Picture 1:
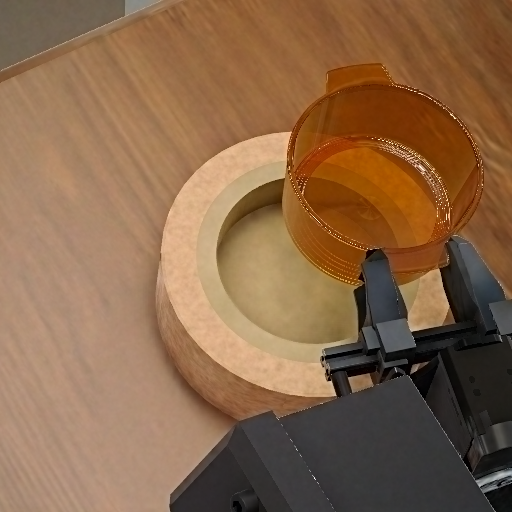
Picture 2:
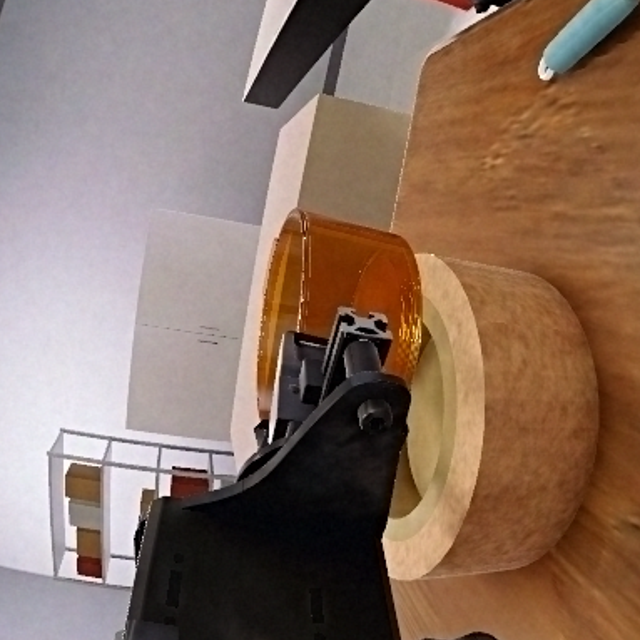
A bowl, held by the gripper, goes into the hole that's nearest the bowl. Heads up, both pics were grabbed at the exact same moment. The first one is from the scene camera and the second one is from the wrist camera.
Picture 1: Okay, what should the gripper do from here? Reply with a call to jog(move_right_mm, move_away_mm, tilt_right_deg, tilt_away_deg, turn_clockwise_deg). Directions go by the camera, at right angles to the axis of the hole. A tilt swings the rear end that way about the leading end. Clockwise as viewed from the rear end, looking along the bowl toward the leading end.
jog(-17.7, -26.6, 0, 0, 0)
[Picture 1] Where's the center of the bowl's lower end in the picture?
[369, 210]
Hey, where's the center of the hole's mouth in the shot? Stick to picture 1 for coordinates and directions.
[309, 257]
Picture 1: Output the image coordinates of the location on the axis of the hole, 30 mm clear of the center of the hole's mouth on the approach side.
[319, 226]
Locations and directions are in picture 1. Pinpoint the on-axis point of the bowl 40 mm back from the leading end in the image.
[386, 164]
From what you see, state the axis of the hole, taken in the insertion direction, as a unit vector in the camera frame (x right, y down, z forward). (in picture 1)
[-0.12, 0.44, 0.89]
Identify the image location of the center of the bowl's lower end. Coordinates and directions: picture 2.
[379, 334]
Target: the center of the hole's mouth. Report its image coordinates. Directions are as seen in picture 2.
[394, 415]
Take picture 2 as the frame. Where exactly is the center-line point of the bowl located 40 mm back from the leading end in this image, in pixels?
[276, 321]
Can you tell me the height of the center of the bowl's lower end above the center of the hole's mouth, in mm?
12 mm
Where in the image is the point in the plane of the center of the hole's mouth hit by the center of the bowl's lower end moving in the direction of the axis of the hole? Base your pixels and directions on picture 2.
[407, 338]
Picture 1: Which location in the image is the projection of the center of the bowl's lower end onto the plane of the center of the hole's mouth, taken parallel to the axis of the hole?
[364, 222]
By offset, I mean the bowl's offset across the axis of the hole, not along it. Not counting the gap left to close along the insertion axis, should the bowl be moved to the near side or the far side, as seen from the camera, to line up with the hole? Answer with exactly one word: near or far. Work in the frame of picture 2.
far
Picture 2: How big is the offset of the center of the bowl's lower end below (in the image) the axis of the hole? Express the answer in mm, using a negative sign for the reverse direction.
-31
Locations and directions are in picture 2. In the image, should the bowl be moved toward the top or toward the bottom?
Bottom
